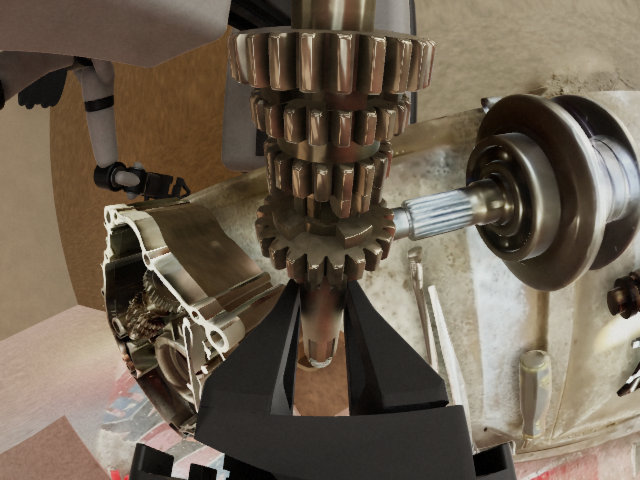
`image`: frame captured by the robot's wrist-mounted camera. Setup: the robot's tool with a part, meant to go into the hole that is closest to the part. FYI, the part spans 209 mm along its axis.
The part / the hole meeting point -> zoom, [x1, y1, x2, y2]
[270, 270, 390, 390]
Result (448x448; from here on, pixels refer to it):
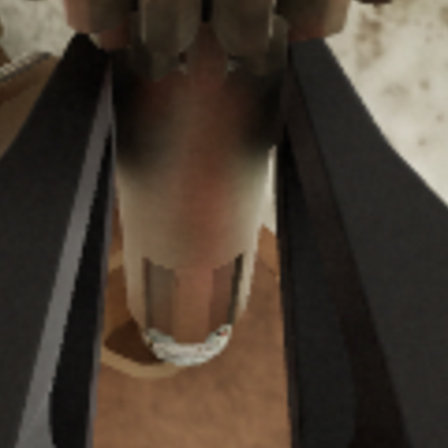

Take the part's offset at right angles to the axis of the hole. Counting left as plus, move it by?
6.7 mm

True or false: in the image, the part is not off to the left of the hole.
True

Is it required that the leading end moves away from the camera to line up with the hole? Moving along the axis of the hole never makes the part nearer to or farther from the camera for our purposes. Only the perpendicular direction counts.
yes

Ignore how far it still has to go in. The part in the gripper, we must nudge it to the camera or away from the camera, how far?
Away from the camera, 4.0 mm.

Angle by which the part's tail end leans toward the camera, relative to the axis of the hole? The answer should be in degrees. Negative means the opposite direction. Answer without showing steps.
-1

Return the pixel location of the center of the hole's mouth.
(149, 309)

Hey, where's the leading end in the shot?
(185, 324)

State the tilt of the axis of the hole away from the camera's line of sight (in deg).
22

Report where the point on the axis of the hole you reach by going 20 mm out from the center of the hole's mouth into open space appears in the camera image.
(147, 266)

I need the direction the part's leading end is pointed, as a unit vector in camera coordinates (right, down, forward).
[-0.02, 0.71, 0.70]

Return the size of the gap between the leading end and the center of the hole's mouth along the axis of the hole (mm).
2.1

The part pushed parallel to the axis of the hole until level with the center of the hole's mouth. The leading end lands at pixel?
(185, 328)

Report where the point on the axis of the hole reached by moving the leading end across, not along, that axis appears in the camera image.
(148, 305)

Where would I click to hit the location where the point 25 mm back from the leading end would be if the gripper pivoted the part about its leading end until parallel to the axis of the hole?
(187, 270)
